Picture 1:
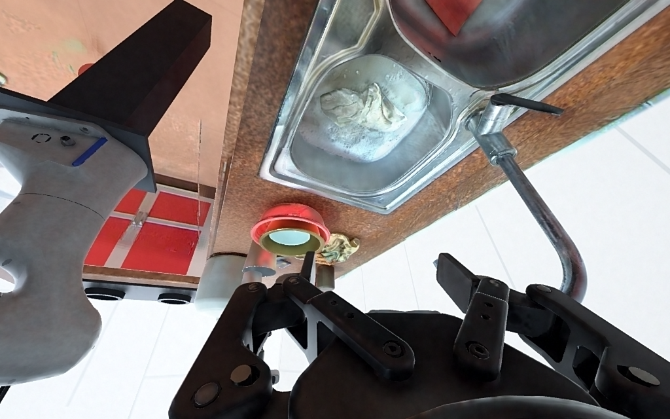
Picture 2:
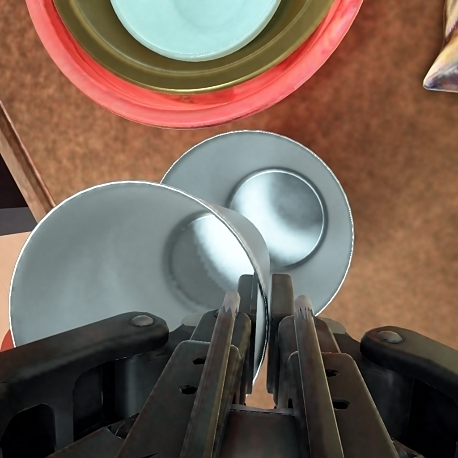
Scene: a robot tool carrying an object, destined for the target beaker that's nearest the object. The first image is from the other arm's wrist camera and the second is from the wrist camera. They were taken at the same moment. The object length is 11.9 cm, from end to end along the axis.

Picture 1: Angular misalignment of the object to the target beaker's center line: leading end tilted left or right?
Left
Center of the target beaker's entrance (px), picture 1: (259, 271)
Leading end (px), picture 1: (253, 273)
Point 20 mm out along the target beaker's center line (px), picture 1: (258, 277)
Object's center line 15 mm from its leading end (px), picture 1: (252, 277)
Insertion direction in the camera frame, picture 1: [-0.03, -0.83, 0.56]
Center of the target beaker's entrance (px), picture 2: (245, 236)
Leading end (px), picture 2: (215, 261)
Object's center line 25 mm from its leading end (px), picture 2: (204, 268)
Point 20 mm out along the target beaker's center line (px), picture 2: (238, 240)
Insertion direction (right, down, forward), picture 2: [0.21, -0.09, 0.97]
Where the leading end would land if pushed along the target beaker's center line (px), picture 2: (217, 260)
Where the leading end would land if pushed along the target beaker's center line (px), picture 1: (253, 271)
